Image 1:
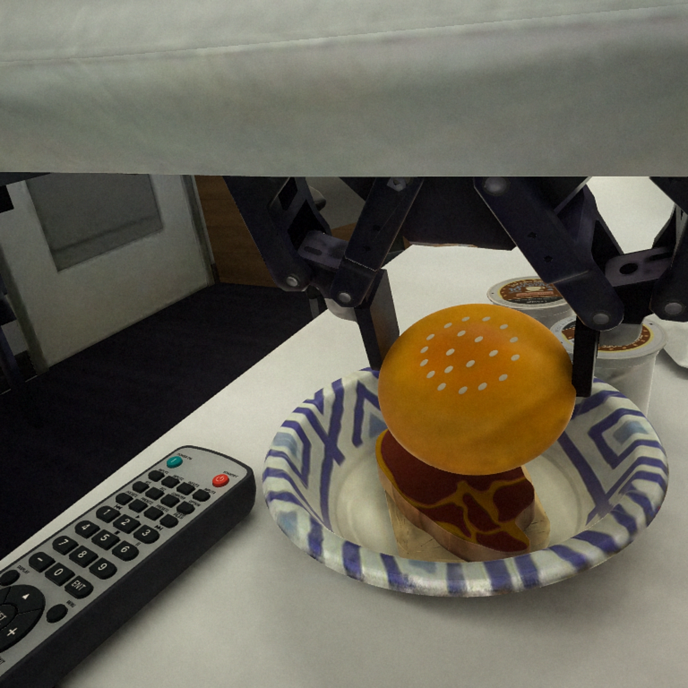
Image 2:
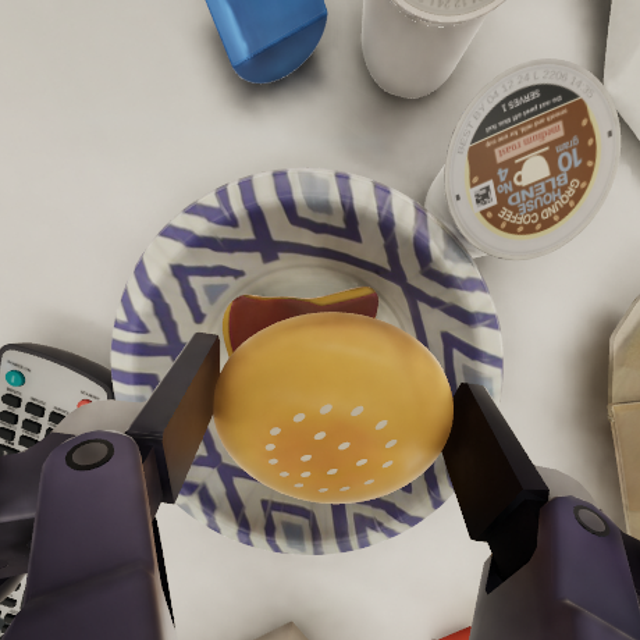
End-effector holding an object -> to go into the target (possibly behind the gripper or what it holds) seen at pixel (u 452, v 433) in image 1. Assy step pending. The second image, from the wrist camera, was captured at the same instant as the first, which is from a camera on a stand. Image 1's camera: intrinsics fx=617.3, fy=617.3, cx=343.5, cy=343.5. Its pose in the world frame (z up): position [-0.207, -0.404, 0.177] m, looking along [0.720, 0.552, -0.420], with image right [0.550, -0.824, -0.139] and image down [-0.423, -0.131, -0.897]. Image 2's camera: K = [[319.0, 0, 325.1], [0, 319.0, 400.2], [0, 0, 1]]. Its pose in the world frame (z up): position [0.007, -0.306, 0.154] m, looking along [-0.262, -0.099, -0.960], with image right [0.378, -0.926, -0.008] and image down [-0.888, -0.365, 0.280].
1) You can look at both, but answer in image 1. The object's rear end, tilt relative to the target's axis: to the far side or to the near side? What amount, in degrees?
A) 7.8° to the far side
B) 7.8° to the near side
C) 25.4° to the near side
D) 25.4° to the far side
C
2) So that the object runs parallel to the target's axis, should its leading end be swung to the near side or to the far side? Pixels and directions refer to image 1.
near side
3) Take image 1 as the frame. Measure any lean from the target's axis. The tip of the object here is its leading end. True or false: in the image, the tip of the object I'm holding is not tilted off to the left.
True
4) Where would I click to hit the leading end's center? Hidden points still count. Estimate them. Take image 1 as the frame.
(473, 389)
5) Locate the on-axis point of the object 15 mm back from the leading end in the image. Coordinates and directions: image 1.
(470, 365)
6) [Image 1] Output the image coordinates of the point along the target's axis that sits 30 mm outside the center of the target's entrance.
(446, 366)
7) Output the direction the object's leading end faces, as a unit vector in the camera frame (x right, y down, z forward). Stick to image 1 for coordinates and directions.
[0.23, 0.62, 0.75]
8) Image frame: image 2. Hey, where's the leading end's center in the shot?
(332, 414)
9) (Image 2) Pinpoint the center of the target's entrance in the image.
(306, 396)
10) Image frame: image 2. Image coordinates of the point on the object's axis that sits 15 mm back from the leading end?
(331, 452)
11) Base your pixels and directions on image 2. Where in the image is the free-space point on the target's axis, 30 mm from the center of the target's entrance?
(300, 424)
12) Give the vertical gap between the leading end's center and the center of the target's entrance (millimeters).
20.0 mm
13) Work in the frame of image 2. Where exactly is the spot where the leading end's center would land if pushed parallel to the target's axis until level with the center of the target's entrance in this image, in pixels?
(331, 397)
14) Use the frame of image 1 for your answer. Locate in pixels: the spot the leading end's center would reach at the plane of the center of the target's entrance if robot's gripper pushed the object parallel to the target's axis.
(476, 434)
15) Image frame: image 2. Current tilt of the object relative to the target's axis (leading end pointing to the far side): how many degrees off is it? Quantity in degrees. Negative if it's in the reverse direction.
-25.5
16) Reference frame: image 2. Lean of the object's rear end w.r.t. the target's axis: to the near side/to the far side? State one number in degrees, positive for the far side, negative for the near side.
+25.5
